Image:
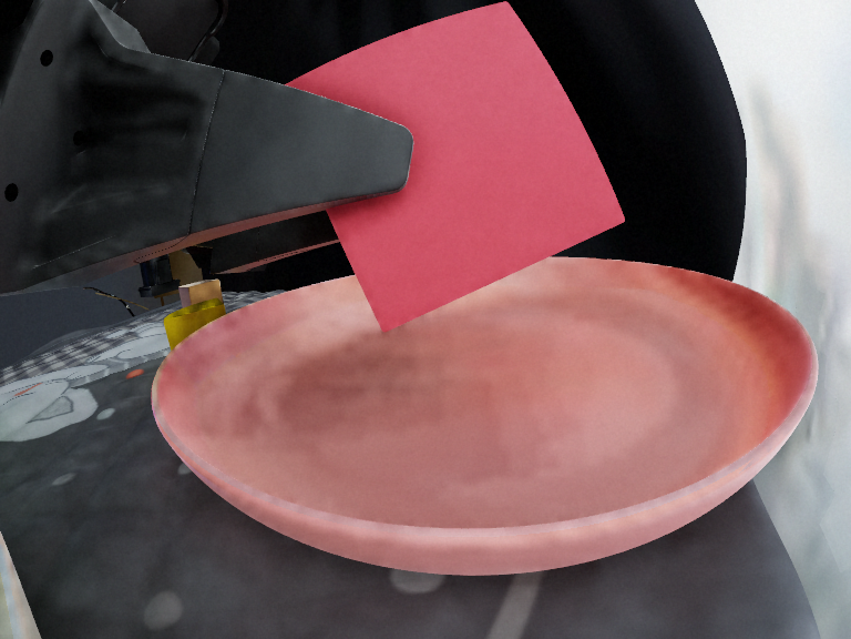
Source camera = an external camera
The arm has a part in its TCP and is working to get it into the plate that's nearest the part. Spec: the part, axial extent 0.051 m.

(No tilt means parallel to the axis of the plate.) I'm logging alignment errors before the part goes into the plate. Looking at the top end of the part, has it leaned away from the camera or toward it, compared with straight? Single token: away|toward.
away

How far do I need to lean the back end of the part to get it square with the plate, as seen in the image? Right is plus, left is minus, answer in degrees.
20.3°

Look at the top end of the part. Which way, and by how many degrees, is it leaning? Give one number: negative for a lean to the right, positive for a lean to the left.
+20.3°

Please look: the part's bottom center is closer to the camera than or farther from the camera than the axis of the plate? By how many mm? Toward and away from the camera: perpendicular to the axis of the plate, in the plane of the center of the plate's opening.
Closer, 32.6 mm

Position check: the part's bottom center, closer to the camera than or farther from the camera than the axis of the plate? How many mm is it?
Closer, 32.6 mm

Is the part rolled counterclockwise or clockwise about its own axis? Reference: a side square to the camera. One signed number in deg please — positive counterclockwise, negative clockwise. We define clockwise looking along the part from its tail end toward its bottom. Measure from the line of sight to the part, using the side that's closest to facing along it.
8.6

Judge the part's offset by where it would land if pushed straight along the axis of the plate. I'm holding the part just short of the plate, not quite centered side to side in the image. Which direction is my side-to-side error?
Rightward.

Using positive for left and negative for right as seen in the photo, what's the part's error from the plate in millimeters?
-2.8 mm
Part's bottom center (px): [489, 271]
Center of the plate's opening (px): [480, 295]
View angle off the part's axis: 85.0°
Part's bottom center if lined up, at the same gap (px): [478, 256]
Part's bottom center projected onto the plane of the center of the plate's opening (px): [492, 322]
